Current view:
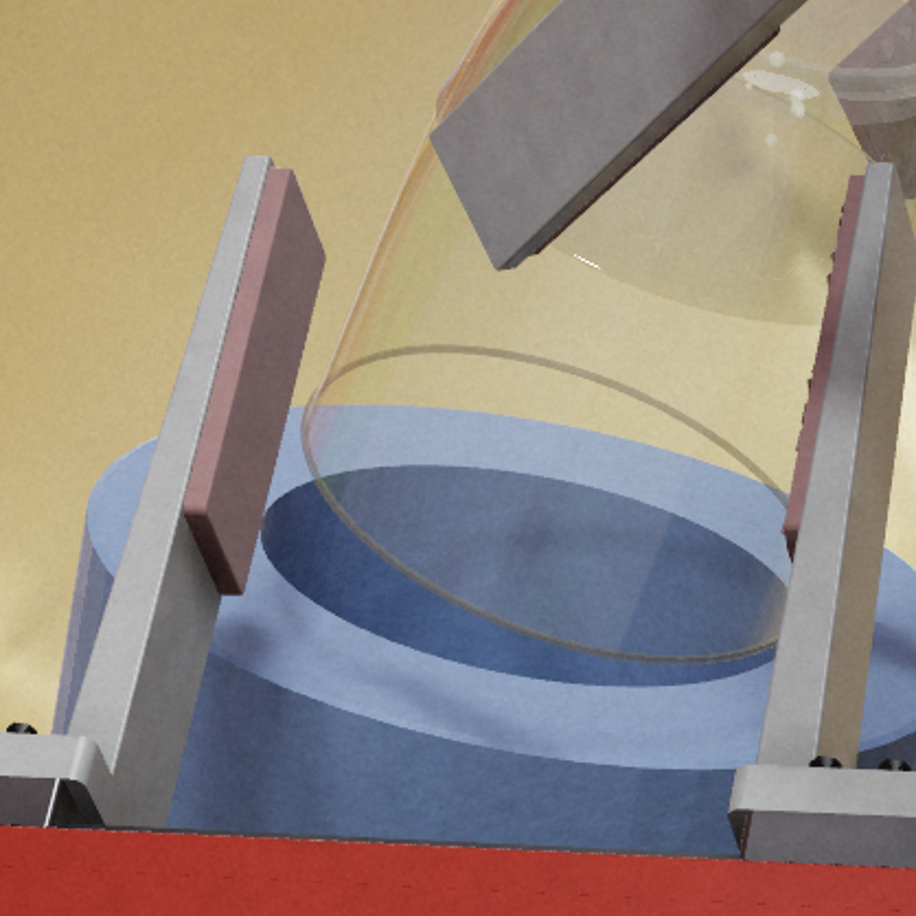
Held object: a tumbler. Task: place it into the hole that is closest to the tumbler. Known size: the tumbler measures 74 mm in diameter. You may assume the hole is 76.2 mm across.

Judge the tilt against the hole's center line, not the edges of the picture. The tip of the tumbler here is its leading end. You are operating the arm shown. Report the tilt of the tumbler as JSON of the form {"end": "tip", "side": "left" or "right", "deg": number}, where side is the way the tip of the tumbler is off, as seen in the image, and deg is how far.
{"end": "tip", "side": "left", "deg": 9}
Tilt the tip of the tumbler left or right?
Right
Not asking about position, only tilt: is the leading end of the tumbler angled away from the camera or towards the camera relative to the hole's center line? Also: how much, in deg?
9° away
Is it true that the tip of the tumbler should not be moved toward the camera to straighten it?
No
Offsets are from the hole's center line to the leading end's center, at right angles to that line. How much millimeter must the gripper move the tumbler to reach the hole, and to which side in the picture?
2.4 mm to the left
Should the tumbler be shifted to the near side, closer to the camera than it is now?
No
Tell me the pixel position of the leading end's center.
(561, 502)
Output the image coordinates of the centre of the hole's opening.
(529, 571)
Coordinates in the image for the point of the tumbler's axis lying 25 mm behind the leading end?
(619, 349)
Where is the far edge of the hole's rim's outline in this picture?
(548, 477)
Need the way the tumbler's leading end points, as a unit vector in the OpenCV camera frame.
[-0.29, 0.82, 0.50]
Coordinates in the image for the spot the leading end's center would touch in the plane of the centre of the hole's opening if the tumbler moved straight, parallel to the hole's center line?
(537, 627)
